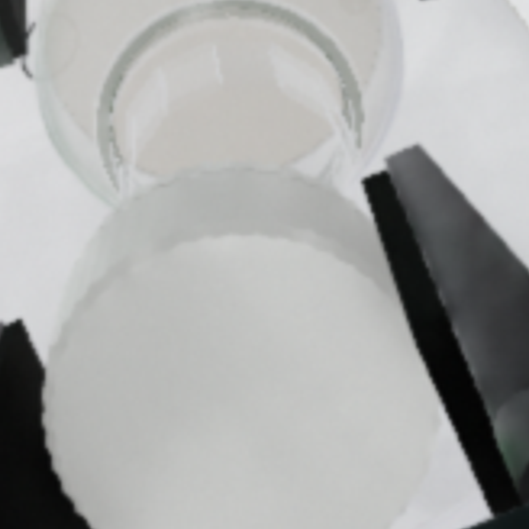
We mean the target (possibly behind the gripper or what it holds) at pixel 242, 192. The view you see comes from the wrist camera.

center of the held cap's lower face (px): (236, 327)
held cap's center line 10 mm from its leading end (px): (239, 372)
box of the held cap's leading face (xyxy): [60, 158, 412, 489]
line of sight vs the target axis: 27°
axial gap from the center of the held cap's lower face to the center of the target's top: 34.0 mm
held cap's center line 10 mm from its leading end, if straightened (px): (244, 382)
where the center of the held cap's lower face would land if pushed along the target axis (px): (216, 185)
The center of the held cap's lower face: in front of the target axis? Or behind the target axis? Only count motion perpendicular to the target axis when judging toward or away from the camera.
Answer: in front
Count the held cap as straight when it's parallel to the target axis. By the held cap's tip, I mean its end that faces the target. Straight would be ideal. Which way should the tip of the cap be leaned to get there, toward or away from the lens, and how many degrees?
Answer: Toward the lens, 7°
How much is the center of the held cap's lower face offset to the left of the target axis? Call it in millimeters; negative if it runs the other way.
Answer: 3.3
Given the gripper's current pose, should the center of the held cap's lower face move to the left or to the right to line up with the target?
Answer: right
